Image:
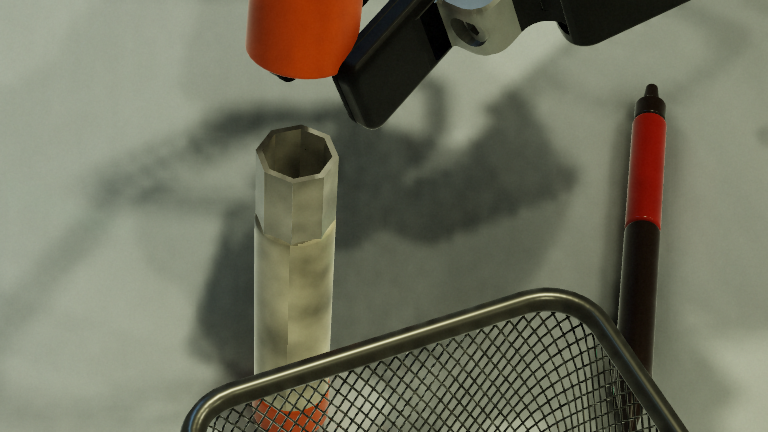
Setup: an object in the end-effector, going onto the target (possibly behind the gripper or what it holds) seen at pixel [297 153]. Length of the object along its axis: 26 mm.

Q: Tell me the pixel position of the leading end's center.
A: x=300, y=51

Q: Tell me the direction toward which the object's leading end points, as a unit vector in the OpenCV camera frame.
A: [-0.11, 0.81, 0.58]

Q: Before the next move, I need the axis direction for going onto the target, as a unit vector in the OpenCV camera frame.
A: [-0.05, 0.67, 0.74]

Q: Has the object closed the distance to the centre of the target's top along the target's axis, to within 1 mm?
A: no

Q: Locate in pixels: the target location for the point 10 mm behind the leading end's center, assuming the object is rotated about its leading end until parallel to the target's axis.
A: x=301, y=17

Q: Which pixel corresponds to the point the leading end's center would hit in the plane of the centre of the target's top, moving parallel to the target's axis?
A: x=297, y=167

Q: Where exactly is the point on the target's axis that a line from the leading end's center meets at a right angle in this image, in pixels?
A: x=300, y=36

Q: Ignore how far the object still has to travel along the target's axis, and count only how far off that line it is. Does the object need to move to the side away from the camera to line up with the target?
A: Yes

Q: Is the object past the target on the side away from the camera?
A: No

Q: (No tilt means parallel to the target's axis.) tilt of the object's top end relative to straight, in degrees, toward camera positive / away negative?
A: -12°

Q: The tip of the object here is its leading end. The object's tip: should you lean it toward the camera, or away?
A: away
